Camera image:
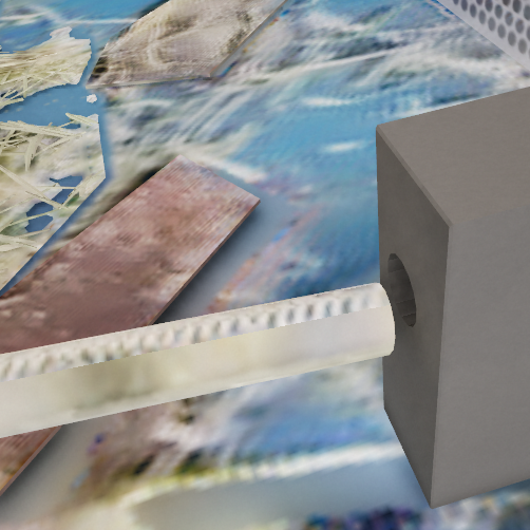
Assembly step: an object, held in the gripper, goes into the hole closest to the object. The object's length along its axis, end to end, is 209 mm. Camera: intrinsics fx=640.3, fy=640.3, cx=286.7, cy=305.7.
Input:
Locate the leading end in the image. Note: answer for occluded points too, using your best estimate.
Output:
[382, 318]

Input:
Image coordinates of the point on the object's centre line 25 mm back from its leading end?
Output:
[284, 338]

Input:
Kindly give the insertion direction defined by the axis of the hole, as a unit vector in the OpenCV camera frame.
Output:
[0.96, -0.26, 0.10]

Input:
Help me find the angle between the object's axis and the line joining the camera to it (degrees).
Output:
72

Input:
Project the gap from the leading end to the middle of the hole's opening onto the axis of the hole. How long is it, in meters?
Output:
0.0072 m

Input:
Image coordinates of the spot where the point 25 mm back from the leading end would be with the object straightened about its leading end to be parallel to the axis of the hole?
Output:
[285, 345]

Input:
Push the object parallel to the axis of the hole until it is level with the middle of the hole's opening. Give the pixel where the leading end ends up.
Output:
[410, 310]

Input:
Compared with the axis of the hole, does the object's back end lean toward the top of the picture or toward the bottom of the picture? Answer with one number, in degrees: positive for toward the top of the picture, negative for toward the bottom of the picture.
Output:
4

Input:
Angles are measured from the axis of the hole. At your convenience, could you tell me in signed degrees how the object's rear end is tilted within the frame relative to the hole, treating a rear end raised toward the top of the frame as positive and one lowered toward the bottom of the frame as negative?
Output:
+4°

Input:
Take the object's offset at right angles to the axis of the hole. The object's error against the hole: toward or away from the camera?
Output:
Toward

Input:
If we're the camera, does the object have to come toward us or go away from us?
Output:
away from us

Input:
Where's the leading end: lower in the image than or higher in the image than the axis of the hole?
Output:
lower

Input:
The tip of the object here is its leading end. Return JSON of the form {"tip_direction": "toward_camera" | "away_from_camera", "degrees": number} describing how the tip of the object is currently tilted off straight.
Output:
{"tip_direction": "away_from_camera", "degrees": 5}

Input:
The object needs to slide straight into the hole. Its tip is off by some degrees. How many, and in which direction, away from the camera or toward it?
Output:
5 degrees, away from the camera.
